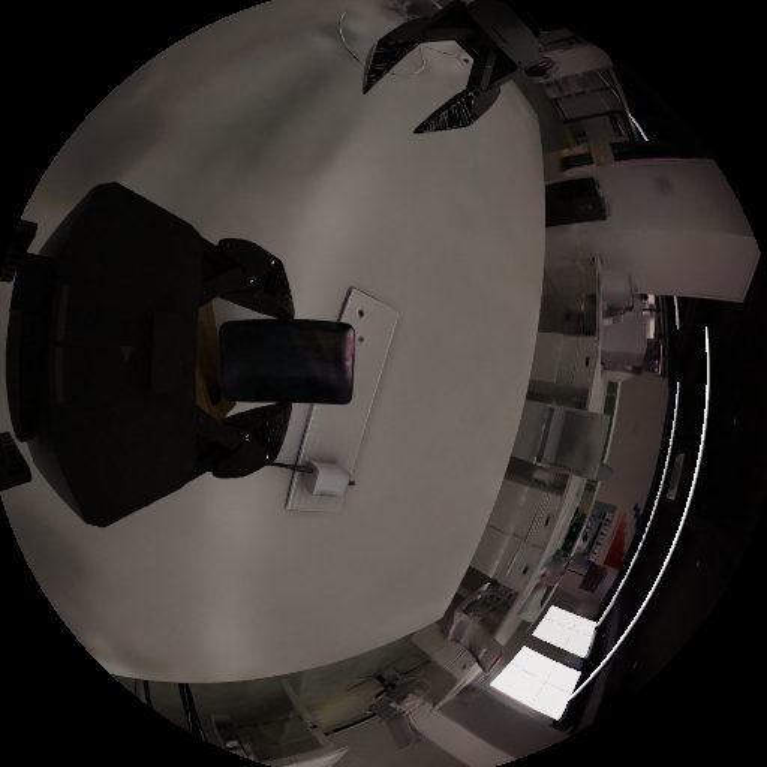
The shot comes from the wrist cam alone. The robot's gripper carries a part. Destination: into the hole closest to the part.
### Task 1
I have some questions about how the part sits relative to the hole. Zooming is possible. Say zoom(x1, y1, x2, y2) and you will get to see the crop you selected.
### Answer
zoom(140, 210, 380, 450)
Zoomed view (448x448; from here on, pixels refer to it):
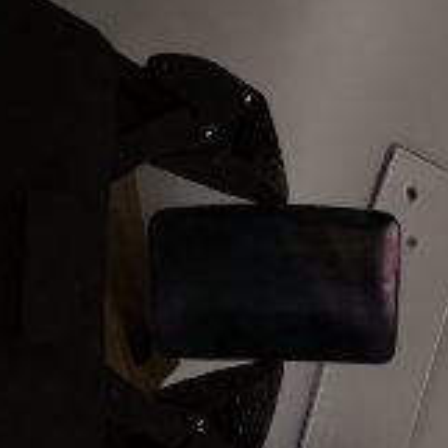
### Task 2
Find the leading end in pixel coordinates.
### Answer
(152, 281)
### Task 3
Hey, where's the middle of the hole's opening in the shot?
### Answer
(125, 286)
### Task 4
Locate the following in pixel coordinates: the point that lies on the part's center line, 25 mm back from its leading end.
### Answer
(206, 282)
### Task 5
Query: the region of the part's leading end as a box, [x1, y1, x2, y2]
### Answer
[144, 215, 160, 344]
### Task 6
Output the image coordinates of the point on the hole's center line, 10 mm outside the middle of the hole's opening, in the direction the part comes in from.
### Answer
(145, 281)
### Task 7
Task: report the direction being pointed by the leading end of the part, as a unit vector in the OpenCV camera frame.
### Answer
[-0.99, -0.03, -0.17]
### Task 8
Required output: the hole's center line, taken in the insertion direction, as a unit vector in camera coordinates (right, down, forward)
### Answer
[-0.97, 0.21, -0.15]
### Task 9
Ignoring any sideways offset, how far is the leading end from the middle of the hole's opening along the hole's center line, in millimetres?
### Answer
13.3 mm
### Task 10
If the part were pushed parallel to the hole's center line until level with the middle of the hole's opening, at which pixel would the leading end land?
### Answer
(125, 288)
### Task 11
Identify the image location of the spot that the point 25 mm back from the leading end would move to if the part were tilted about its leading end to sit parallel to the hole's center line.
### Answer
(205, 267)
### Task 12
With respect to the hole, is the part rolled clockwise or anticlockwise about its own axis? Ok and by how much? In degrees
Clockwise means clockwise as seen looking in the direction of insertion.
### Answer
0°
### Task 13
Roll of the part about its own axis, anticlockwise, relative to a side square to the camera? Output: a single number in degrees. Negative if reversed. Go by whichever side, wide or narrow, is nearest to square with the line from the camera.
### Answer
+10
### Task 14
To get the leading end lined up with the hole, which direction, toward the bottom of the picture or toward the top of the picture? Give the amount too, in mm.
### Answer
up, 0.7 mm
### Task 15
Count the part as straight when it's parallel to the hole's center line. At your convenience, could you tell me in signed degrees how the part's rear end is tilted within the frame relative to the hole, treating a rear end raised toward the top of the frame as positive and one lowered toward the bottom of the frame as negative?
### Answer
-14°
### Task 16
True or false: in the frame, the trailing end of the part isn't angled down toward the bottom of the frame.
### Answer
False
